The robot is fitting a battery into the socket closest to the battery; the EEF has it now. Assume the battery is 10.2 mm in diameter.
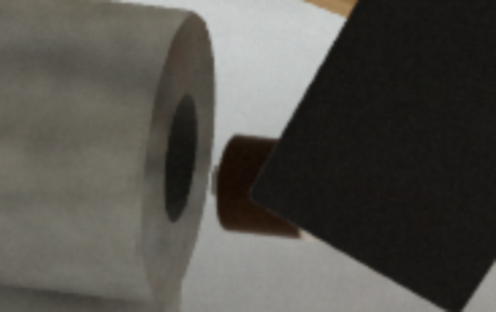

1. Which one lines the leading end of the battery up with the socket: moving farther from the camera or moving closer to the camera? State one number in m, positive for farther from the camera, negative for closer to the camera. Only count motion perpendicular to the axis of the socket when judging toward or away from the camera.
-0.0027

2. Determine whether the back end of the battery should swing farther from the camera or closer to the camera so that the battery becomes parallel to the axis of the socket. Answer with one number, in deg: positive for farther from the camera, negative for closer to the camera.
1

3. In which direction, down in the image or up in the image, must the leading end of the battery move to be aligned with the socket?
Up

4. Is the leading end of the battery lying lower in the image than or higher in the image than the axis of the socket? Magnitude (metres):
Lower, 0.0019 m

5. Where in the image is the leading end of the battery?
x=214, y=180

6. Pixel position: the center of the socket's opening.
x=181, y=158

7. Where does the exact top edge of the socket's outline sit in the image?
x=188, y=93

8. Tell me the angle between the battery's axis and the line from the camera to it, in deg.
77°

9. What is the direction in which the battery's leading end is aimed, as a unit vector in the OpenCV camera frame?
[-0.99, -0.11, 0.03]

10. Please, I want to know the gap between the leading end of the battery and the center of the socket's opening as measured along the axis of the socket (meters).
0.0031 m

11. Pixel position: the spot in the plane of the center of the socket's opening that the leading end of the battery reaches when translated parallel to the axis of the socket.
x=184, y=177
